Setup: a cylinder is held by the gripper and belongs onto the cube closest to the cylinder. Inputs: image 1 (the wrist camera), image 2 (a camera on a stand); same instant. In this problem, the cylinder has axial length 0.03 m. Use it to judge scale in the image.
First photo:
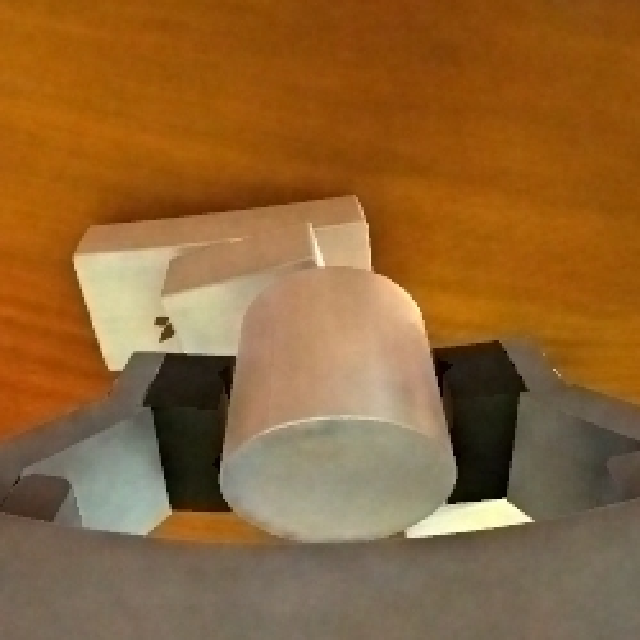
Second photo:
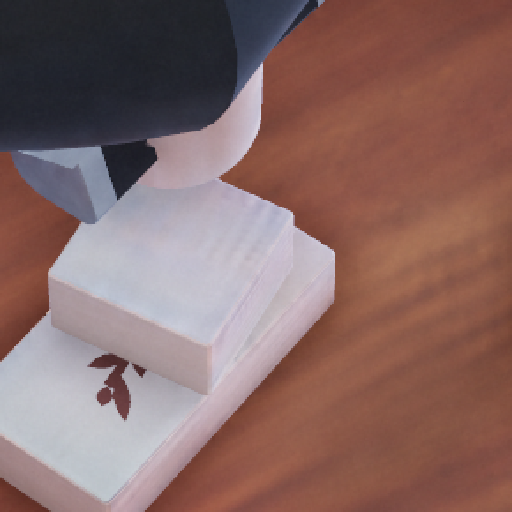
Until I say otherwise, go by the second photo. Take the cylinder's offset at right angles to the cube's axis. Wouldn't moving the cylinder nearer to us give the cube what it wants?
Yes
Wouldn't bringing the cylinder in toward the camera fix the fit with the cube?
Yes
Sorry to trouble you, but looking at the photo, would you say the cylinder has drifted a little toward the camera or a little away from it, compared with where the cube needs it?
away
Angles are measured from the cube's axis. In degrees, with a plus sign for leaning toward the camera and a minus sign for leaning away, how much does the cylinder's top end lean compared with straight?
+7°
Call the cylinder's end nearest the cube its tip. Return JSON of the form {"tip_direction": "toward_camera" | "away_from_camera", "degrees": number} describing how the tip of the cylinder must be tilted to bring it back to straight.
{"tip_direction": "toward_camera", "degrees": 7}
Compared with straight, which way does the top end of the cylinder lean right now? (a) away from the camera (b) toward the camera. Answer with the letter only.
b
